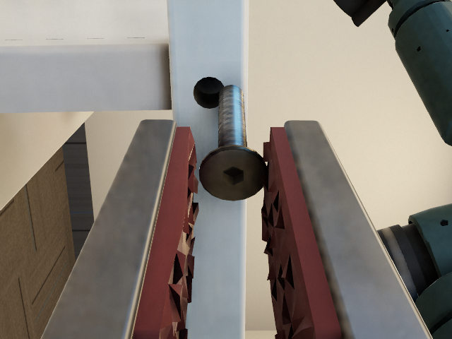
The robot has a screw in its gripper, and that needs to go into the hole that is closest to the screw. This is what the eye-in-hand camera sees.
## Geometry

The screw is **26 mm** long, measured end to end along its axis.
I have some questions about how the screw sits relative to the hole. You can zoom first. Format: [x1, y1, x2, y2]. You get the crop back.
[130, 40, 280, 190]
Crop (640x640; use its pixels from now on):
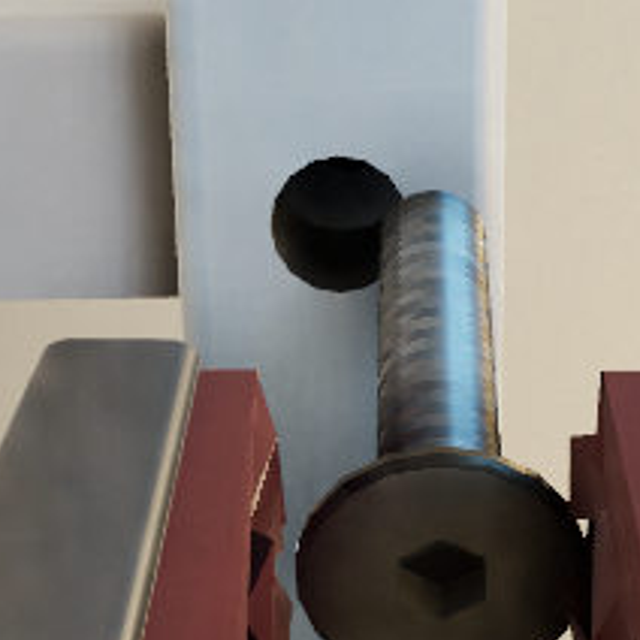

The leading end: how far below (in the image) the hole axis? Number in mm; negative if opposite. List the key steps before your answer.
Leading end at [432, 232], hole at [339, 225]
Gap along the axis ≈ 2.6 mm
Pushed straight in, it lands at [430, 218]
Its miss has a component of 6.6 px toward the top of the picture
Scale that way ≈ 21.24 px/mm
Offset = 6.6 / 21.24 = 0.3 mm
Final answer: -0.3

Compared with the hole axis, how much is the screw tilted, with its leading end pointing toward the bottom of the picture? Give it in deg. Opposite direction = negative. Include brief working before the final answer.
Leading end at [432, 232]
20 mm back along its center line: [439, 485]
If it were straight, that would be at [450, 368]
The difference has a component of 122.3 px toward the bottom of the picture
At about 25.72 px/mm, that's 122.3 / 25.72 = 4.8 mm
Its rear end leans asin(4.8 / 20) = 14° that way, so its leading end points toward the top of the picture
Final answer: -14

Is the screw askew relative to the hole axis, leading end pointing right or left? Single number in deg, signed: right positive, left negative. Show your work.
Leading end at [432, 232]
20 mm back along its center line: [439, 485]
If it were straight, that would be at [450, 368]
The difference has a component of 9.5 px left
At about 27.23 px/mm, that's 9.5 / 27.23 = 0.3 mm
Its rear end leans asin(0.3 / 20) = 1° that way, so its leading end points right
Final answer: 1

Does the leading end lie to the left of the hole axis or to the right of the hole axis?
right

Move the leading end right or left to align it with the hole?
left

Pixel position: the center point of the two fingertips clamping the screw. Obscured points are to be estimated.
[425, 570]

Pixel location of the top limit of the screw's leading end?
[433, 183]

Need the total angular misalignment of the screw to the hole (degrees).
14
